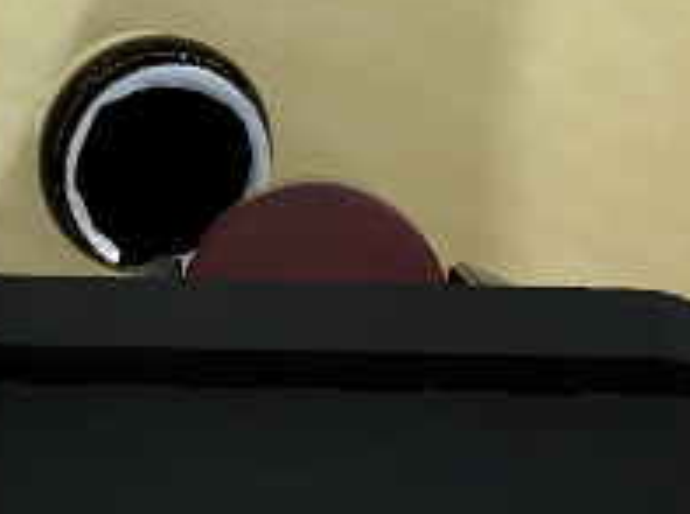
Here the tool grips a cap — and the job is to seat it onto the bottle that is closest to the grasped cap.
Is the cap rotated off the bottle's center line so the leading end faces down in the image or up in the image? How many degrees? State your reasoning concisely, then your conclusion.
Leading end at x=314, y=317
10 mm back along its center line: x=314, y=331
If it were straight, that would be at x=331, y=336
The difference has a component of 6.2 px up in the image
At about 7.59 px/mm, that's 6.2 / 7.59 = 0.8 mm
Its tail end leans asin(0.8 / 10) = 5° that way, so its leading end points down in the image
=> Down, 5 deg

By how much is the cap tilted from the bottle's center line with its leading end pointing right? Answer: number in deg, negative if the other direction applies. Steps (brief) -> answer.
Leading end at x=314, y=317
10 mm back along its center line: x=314, y=331
If it were straight, that would be at x=331, y=336
The difference has a component of 16.0 px left
At about 6.93 px/mm, that's 16.0 / 6.93 = 2.3 mm
Its tail end leans asin(2.3 / 10) = 13° that way, so its leading end points right
=> 13

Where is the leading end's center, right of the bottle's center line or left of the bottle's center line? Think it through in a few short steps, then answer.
Leading end at x=314, y=317, bottle at x=170, y=168
Gap along the axis ≈ 32.7 mm
Pushed straight on, it lands at x=271, y=268
Its miss has a component of 102.2 px right
Scale that way ≈ 5.57 px/mm
Offset = 102.2 / 5.57 = 18.3 mm
=> Right

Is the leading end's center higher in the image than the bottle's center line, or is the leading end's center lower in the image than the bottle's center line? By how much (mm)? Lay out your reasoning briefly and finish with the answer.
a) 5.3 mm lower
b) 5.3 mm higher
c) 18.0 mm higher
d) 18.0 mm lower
Leading end at x=314, y=317, bottle at x=170, y=168
Gap along the axis ≈ 32.7 mm
Pushed straight on, it lands at x=271, y=268
Its miss has a component of 105.5 px down in the image
Scale that way ≈ 5.85 px/mm
Offset = 105.5 / 5.85 = 18.0 mm
=> d

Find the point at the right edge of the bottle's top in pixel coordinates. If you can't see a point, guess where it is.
x=271, y=164

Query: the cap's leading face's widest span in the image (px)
295 px

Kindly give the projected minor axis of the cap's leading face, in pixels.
271 px

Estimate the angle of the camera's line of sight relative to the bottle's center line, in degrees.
10 deg
